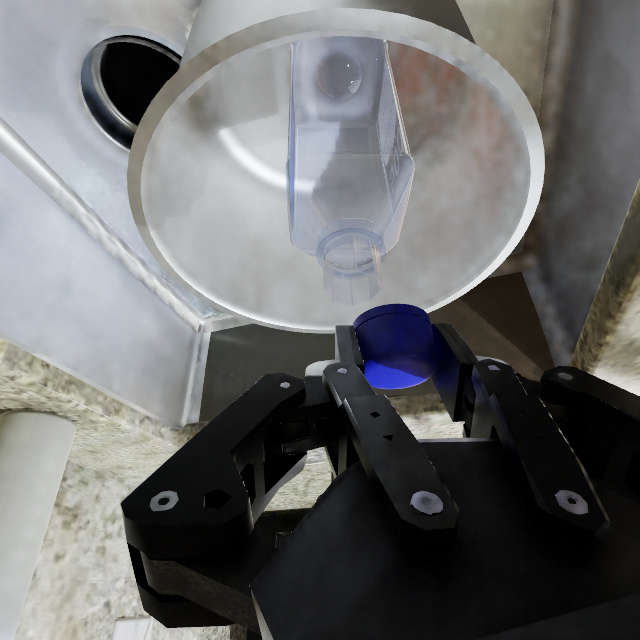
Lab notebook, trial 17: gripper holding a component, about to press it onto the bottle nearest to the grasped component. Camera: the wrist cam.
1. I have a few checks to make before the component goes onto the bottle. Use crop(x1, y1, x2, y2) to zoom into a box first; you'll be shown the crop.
crop(270, 240, 450, 420)
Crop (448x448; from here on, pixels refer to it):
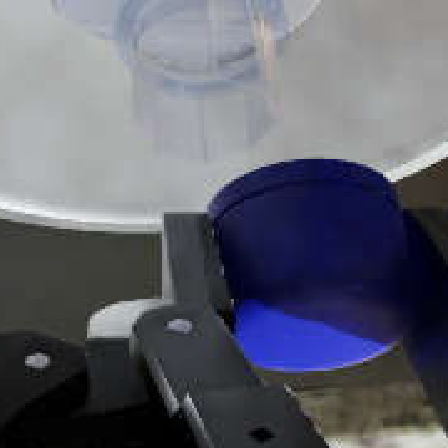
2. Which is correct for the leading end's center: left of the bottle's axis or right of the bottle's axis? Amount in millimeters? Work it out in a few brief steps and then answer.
Leading end at (300, 214), bottle at (209, 123)
Gap along the axis ≈ 19.9 mm
Pushed straight on, it lands at (287, 118)
Its miss has a component of 77.9 px right
Scale that way ≈ 5.78 px/mm
Offset = 77.9 / 5.78 = 13.5 mm
Answer: 13.5 mm right
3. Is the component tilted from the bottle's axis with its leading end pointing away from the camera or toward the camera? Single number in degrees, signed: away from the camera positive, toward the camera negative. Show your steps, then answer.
If it were straight, the component would be seen about 58° from end-on
It's seen about 58° from end-on
Its back end leans 58 - 58 = 0°
Answer: 0
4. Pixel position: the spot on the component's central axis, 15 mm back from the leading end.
(311, 295)
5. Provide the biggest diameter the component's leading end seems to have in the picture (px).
195
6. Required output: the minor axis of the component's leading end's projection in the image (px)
102
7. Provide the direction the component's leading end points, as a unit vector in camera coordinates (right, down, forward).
[-0.03, -0.83, 0.56]
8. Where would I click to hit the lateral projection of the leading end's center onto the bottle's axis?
(217, 219)
